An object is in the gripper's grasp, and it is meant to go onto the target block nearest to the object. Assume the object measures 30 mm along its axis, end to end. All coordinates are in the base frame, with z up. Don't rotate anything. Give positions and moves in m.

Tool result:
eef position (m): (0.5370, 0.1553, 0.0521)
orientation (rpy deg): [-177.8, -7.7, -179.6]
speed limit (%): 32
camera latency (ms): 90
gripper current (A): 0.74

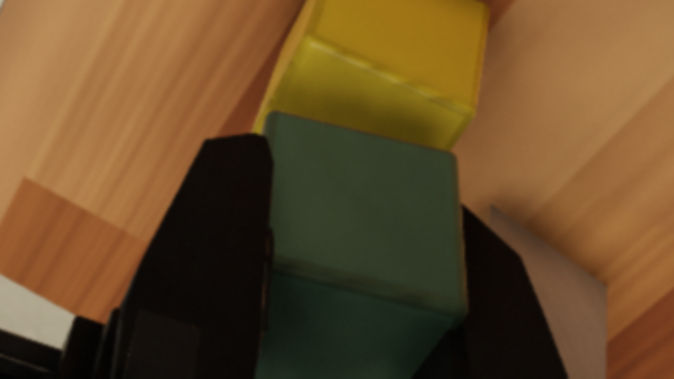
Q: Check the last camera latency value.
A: 90 ms
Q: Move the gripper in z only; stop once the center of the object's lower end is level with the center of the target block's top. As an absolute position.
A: (0.5370, 0.1553, 0.0385)
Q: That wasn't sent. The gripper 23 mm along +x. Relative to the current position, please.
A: (0.0230, 0.0000, 0.0000)
